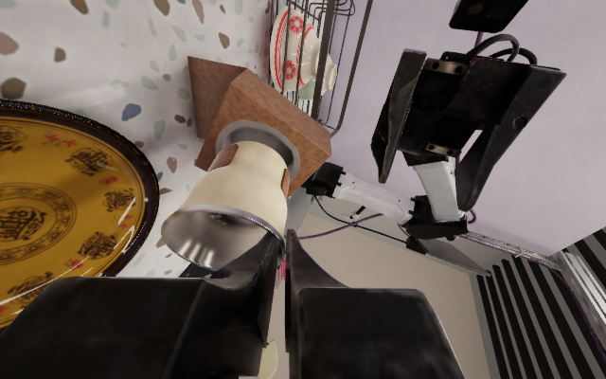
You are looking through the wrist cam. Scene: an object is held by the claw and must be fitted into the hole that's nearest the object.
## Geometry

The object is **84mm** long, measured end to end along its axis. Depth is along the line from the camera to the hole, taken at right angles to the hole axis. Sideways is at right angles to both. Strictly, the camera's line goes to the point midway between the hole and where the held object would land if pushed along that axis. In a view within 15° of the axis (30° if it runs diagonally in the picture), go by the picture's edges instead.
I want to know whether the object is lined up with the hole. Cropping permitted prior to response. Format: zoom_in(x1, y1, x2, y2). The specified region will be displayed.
zoom_in(180, 60, 380, 260)
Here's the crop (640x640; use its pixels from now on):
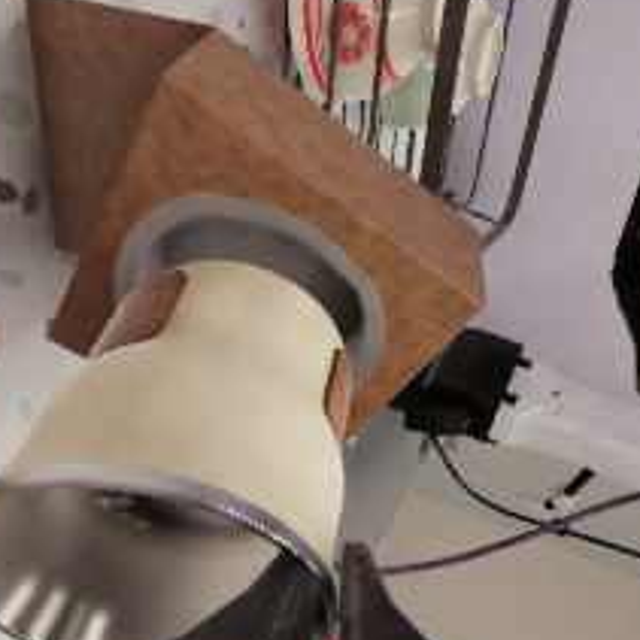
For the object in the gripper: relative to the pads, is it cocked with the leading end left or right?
right
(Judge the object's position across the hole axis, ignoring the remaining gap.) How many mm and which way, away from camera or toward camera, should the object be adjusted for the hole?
4.1 mm toward the camera.
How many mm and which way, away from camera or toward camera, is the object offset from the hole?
4.1 mm away from the camera.
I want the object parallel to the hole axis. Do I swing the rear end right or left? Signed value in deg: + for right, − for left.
-1
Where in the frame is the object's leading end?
(239, 353)
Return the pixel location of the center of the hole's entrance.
(251, 321)
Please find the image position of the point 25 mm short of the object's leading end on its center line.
(219, 410)
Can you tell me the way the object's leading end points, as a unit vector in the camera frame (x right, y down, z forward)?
[0.05, -0.68, 0.73]
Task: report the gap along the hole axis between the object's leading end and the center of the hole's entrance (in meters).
0.0117 m
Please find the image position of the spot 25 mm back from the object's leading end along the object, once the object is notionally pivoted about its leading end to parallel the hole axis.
(217, 409)
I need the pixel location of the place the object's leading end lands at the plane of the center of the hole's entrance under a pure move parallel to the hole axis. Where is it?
(248, 331)
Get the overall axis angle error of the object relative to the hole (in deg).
1°
